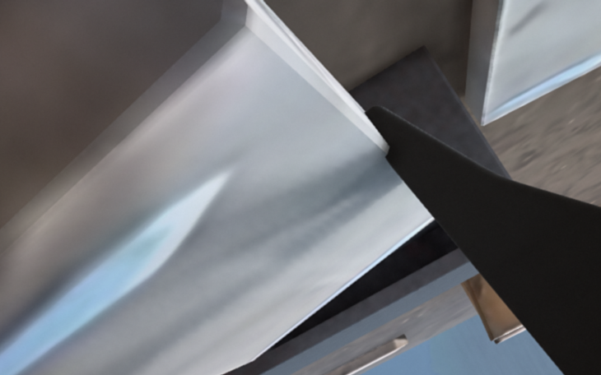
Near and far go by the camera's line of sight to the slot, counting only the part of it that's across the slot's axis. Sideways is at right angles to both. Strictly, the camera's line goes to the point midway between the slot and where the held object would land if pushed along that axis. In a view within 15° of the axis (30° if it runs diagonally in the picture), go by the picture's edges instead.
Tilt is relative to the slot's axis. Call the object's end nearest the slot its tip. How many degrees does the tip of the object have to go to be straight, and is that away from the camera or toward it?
5°, toward the camera

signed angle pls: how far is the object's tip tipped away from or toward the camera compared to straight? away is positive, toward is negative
+5°

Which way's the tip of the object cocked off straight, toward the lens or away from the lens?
Away

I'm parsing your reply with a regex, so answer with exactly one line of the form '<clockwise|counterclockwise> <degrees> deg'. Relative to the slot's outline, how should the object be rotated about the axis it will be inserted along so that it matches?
clockwise 8 deg

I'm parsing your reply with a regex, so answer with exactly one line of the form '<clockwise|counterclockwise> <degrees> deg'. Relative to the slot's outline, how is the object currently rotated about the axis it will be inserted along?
counterclockwise 8 deg

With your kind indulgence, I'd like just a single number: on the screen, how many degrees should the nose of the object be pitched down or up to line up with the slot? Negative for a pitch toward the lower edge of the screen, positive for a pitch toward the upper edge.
-7°

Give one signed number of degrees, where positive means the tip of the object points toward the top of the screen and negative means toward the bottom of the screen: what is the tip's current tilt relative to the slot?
7

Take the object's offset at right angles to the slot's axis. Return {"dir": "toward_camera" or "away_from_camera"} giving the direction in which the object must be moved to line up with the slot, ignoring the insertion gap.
{"dir": "toward_camera"}

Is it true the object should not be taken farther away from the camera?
Yes

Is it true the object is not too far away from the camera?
No
